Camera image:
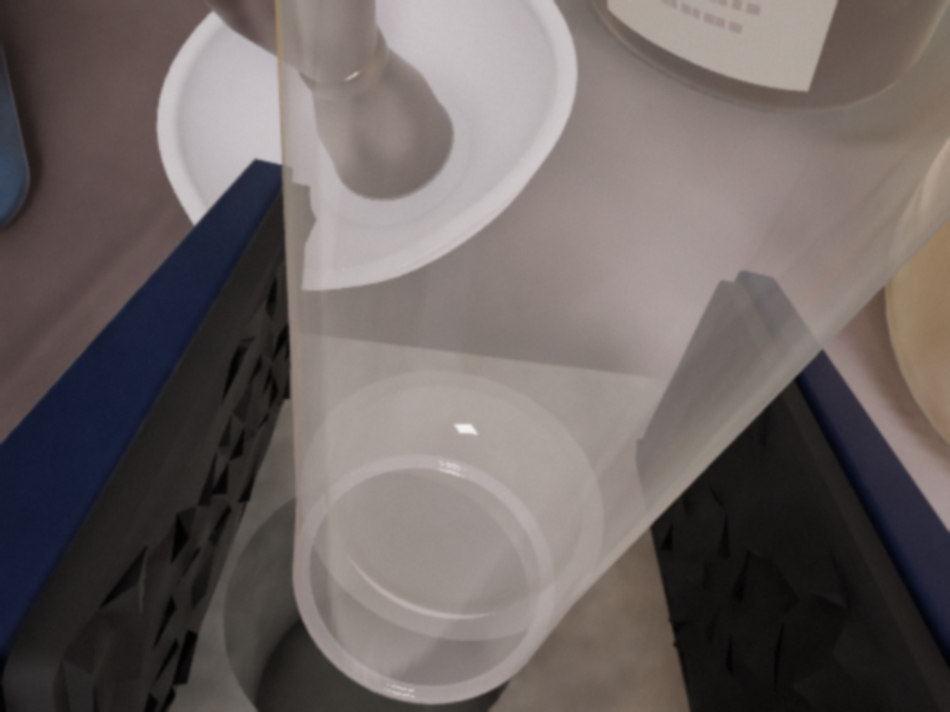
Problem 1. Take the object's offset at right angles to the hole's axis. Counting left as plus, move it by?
5.7 mm
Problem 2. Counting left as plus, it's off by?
-5.7 mm
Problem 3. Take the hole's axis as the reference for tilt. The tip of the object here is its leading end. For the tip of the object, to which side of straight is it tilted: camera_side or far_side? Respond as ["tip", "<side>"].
["tip", "far_side"]
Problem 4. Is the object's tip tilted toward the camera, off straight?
No.
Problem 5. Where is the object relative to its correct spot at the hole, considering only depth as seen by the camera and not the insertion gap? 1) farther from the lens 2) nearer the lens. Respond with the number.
1
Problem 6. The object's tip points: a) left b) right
a
